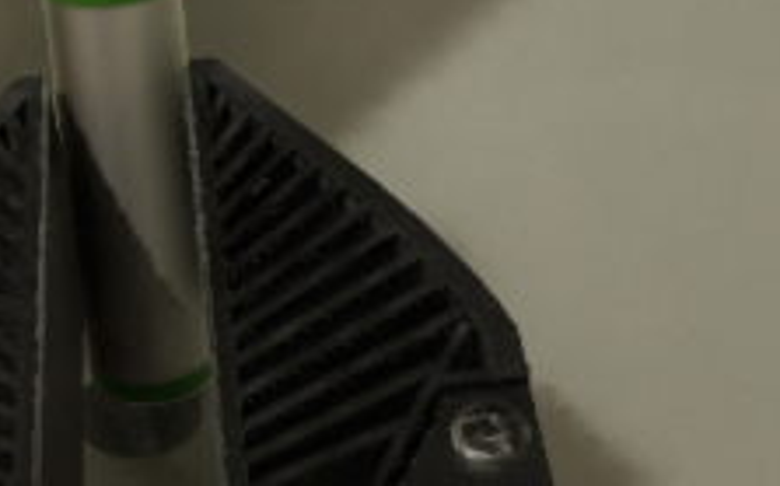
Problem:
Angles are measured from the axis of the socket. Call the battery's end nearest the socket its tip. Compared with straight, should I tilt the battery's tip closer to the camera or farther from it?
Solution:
Farther from the camera.
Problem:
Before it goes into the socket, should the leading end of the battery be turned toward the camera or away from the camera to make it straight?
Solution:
away
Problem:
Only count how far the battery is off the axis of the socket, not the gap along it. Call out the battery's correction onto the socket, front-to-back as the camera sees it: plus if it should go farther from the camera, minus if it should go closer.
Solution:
+4 mm
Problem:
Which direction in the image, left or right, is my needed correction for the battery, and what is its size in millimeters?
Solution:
Left, 2 mm
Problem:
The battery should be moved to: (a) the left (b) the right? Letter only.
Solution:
a
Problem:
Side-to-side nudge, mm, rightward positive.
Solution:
-2 mm
